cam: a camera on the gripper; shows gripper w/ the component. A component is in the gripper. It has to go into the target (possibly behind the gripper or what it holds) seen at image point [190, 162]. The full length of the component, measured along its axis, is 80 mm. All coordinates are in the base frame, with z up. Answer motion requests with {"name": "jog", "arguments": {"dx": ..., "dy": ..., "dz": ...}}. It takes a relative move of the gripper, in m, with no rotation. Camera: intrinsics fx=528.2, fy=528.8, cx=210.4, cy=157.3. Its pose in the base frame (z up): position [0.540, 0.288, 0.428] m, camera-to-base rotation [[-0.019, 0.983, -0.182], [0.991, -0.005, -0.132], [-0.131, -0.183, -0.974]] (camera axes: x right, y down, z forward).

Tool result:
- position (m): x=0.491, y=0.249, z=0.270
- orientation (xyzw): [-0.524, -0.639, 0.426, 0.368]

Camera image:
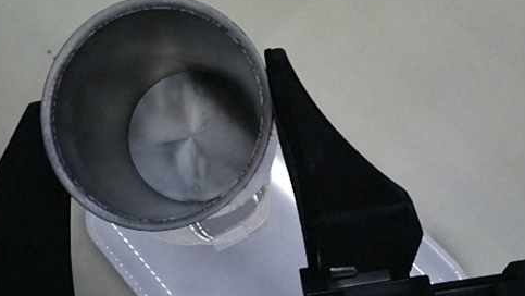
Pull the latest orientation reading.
[-0.524, -0.639, 0.426, 0.368]
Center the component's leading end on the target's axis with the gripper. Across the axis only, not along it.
{"name": "jog", "arguments": {"dx": 0.004, "dy": -0.009, "dz": 0.000}}
